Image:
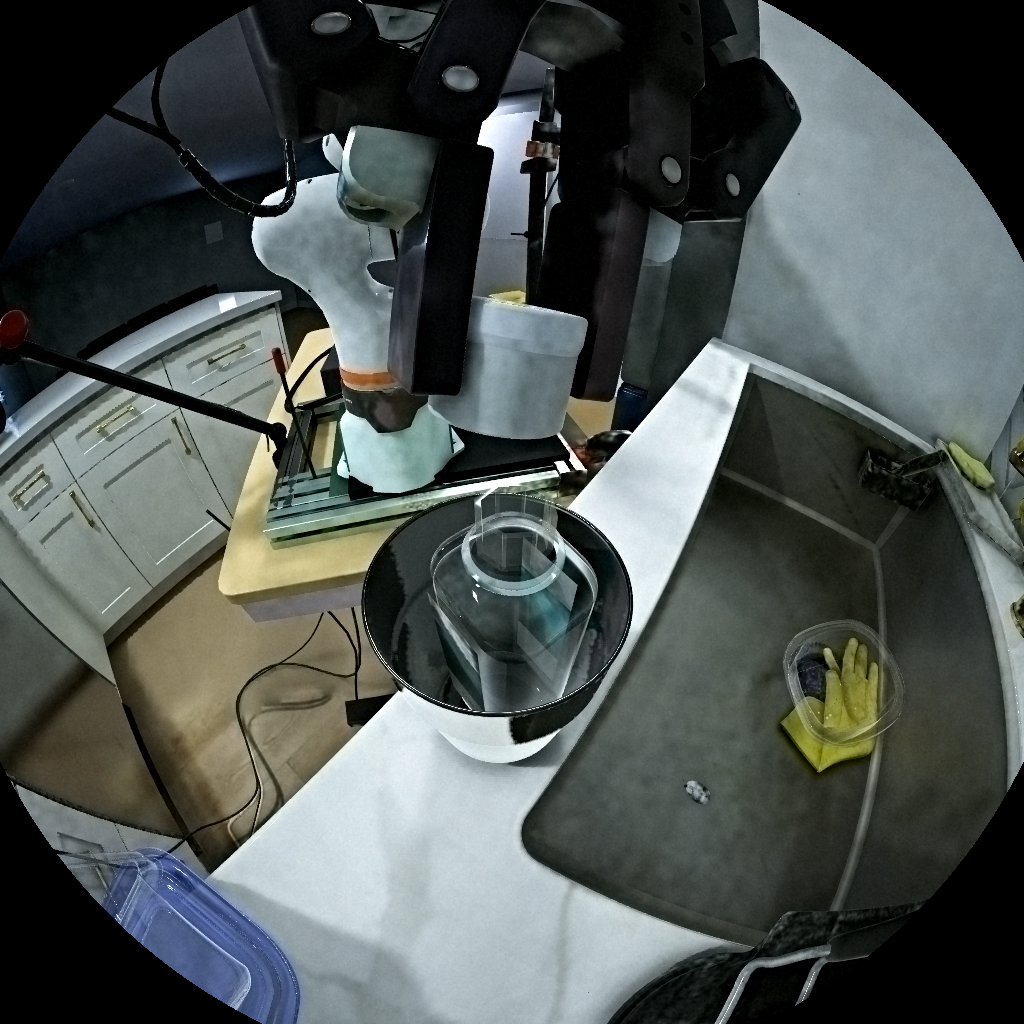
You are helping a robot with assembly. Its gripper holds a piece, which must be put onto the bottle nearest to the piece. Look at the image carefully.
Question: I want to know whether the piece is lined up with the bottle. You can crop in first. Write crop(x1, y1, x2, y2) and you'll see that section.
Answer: crop(290, 240, 670, 620)
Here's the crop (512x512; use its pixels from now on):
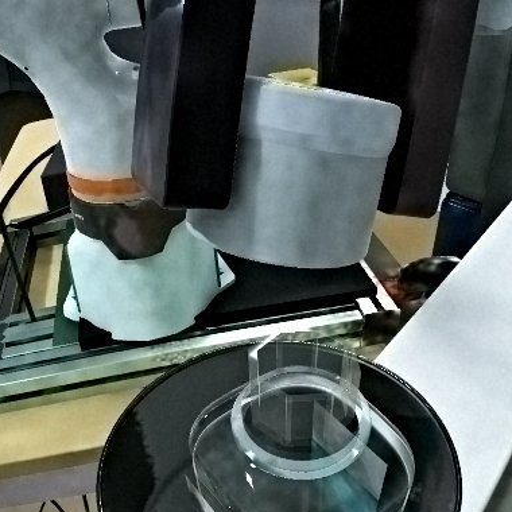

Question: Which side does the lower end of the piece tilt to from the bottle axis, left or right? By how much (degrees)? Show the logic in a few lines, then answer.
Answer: Lower end at (277, 233)
10 mm back along its center line: (291, 156)
If it were straight, that would be at (277, 159)
The difference has a component of 13.8 px right
At about 8.49 px/mm, that's 13.8 / 8.49 = 1.6 mm
Its tail end leans asin(1.6 / 10) = 9° that way, so its lower end points left
Answer: left, 9°

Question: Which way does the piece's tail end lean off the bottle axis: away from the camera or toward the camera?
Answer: away

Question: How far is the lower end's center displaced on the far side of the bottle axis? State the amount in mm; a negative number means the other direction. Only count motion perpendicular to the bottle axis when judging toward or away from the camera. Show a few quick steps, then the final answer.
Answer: Lower end at (277, 233), bottle at (303, 360)
Gap along the axis ≈ 23.1 mm
Pushed straight on, it lands at (277, 367)
Its miss has a component of 6.9 px toward the camera
Scale that way ≈ 4.43 px/mm
Offset = 6.9 / 4.43 = 1.6 mm
Answer: -1.6
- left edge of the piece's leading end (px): (186, 219)
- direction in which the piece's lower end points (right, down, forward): [-0.18, 0.84, 0.51]
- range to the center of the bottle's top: 8.2 cm
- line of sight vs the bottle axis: 47°
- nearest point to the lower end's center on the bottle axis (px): (308, 228)
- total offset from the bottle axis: 4.3 mm
